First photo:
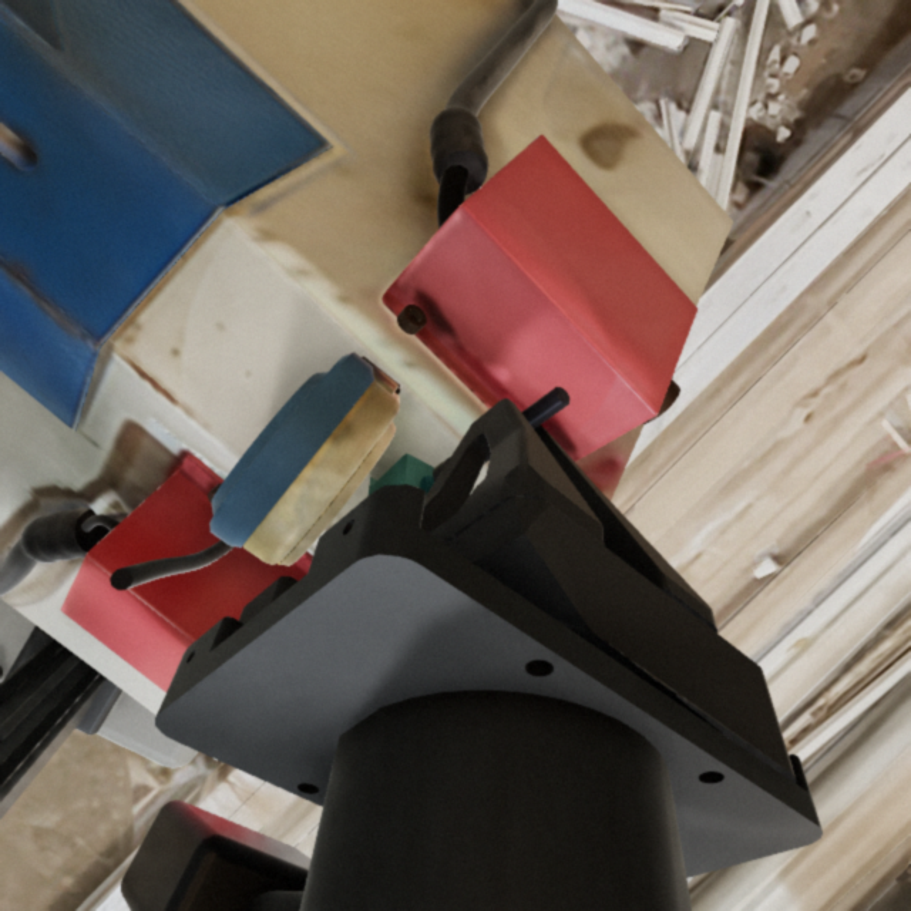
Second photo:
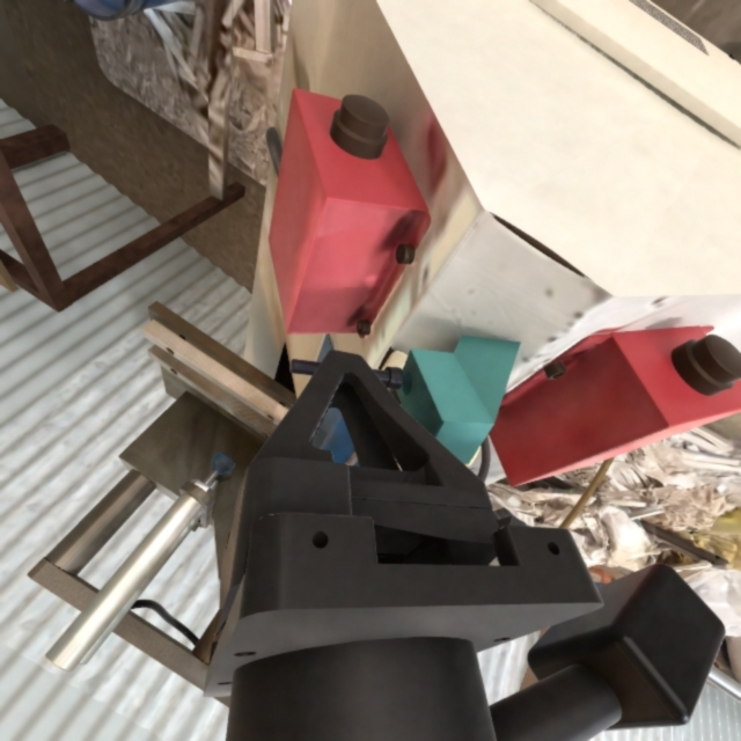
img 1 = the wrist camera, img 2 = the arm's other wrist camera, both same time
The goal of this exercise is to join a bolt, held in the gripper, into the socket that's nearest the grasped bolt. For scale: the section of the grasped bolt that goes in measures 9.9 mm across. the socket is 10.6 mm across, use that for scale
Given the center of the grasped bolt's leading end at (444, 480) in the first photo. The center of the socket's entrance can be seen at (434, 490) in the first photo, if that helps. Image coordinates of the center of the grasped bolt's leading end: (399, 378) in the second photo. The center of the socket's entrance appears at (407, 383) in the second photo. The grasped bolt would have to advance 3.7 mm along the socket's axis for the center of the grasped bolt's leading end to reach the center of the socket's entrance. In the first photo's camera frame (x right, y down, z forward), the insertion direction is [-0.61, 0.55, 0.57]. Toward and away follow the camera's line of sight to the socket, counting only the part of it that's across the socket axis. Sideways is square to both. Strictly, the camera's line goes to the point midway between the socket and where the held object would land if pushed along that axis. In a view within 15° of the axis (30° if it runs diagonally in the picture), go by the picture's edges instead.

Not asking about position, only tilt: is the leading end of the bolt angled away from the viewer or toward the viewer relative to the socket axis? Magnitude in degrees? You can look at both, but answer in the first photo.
0.3° toward
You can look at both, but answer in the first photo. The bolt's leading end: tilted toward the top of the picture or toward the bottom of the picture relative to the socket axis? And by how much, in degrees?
4.4° up
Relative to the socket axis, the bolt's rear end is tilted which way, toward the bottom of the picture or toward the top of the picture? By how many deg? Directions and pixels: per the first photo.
4.4° down
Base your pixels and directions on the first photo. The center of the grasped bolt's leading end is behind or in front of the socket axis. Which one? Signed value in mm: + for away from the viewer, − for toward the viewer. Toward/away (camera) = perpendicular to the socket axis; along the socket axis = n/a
+2.1
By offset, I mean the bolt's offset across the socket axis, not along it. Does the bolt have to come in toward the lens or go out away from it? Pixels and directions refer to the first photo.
in
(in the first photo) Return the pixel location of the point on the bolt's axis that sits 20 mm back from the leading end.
(490, 447)
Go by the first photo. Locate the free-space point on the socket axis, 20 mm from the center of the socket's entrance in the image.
(476, 454)
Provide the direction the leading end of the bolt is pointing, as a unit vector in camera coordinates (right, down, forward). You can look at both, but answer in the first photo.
[-0.66, 0.49, 0.57]
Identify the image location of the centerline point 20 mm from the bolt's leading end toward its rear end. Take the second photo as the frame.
(356, 373)
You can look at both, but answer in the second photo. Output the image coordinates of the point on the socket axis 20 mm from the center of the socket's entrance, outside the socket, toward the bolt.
(364, 380)
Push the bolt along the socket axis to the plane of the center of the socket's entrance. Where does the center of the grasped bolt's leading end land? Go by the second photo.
(406, 379)
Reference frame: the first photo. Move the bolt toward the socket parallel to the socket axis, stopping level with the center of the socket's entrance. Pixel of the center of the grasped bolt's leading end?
(437, 486)
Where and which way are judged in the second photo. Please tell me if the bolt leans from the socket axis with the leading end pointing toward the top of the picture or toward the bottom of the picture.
down
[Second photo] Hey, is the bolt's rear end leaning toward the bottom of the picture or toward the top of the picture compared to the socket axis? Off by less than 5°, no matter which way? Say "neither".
neither
